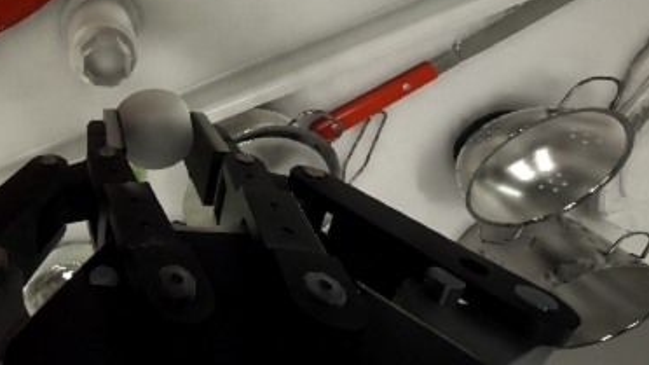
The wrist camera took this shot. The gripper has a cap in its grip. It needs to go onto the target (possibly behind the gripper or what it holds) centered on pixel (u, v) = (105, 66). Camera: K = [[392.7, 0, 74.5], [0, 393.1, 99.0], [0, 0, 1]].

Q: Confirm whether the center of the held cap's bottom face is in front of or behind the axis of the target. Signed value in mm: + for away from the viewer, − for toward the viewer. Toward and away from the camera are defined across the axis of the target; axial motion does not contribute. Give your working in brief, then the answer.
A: Leading end at (151,120), target at (105,66)
Gap along the axis ≈ 34.0 mm
Pushed straight on, it lands at (139,86)
Its miss has a component of 28.3 px away from the viewer
Scale that way ≈ 1.84 px/mm
Offset = 28.3 / 1.84 = 15.4 mm
Final answer: +15.4
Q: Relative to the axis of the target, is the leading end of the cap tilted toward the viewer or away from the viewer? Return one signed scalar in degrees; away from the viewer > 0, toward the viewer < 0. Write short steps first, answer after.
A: If it were straight, the cap would be seen about 32° from end-on
It's seen about 38° from end-on
Its rear end leans 38 - 32 = 6° away from the viewer, so its leading end points toward the viewer
Final answer: -6
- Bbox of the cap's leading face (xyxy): [113, 88, 189, 149]
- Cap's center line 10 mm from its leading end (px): (154,135)
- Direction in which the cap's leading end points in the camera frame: [0.03, -0.56, 0.83]
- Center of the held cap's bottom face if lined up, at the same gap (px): (111,97)
